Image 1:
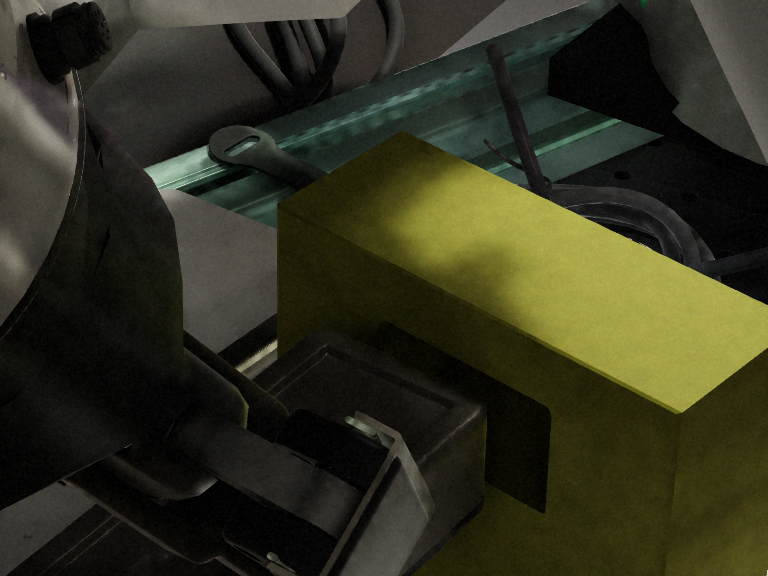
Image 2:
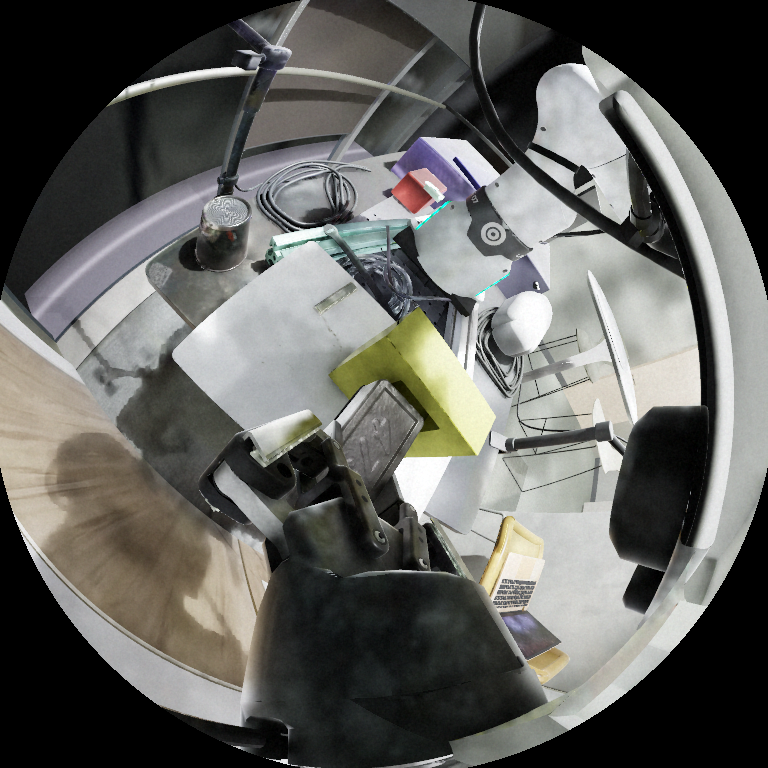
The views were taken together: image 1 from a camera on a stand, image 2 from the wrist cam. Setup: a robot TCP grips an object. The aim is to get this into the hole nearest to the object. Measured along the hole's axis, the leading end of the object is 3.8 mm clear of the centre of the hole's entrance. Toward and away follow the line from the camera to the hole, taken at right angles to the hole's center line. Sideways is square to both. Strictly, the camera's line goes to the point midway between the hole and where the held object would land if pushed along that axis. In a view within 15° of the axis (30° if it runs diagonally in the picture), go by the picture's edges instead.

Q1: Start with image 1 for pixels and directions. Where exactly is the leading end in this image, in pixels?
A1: (407, 407)

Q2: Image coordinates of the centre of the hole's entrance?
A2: (459, 414)

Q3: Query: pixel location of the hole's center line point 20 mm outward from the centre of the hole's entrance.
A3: (402, 454)

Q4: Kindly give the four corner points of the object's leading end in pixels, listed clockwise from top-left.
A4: (329, 322), (489, 394), (485, 492), (330, 419)

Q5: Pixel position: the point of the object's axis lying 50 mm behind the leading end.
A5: (273, 523)

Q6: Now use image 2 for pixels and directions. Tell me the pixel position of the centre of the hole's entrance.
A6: (409, 408)

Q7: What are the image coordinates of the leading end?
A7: (395, 400)

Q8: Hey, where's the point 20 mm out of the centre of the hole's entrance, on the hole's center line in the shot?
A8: (395, 426)

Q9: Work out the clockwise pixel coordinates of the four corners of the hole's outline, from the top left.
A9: (378, 387), (400, 378), (440, 429), (416, 432)

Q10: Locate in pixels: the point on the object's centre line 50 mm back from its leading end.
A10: (359, 451)

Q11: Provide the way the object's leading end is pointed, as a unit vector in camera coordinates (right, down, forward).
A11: [0.52, -0.69, 0.51]

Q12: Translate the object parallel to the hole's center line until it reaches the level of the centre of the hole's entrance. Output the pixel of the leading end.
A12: (397, 397)

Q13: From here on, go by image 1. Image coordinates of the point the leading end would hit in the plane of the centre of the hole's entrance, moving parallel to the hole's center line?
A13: (418, 399)

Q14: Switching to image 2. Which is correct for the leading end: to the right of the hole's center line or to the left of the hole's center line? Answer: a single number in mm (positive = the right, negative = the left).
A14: -12.4

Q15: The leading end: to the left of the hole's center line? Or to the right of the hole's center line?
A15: Left

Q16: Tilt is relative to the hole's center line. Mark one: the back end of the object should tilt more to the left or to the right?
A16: left

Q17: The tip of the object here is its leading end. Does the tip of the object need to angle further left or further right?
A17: Further right

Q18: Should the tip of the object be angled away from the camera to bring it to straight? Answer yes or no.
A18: yes

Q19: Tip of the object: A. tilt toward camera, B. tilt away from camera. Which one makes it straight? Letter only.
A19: B

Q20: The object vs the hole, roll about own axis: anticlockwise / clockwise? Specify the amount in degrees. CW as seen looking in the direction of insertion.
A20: 0°

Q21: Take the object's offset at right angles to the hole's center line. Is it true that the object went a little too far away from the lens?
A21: No

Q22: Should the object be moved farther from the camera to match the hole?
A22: Yes
